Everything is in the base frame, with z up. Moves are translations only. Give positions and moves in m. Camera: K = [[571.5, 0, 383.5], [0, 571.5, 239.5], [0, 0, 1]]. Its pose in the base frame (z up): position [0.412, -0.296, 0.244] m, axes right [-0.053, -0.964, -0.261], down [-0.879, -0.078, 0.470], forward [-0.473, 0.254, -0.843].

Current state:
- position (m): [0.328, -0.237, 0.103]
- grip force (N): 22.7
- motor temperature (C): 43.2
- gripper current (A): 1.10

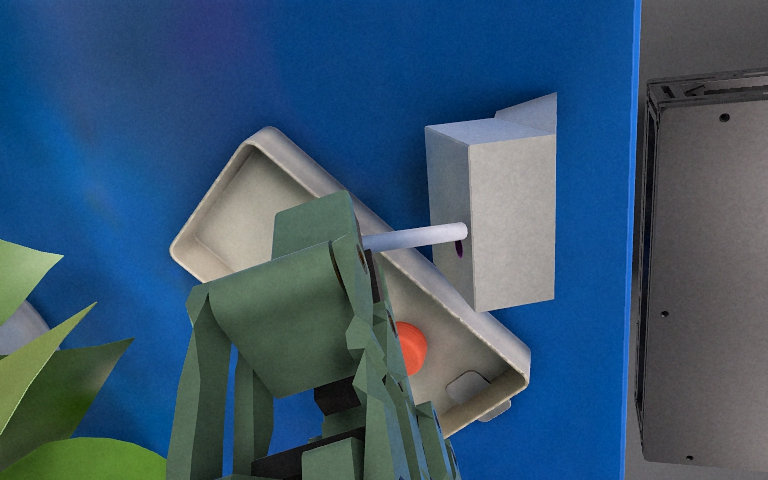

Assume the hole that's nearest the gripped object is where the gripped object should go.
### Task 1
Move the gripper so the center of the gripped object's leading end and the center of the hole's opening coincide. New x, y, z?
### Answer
[0.317, -0.234, 0.095]
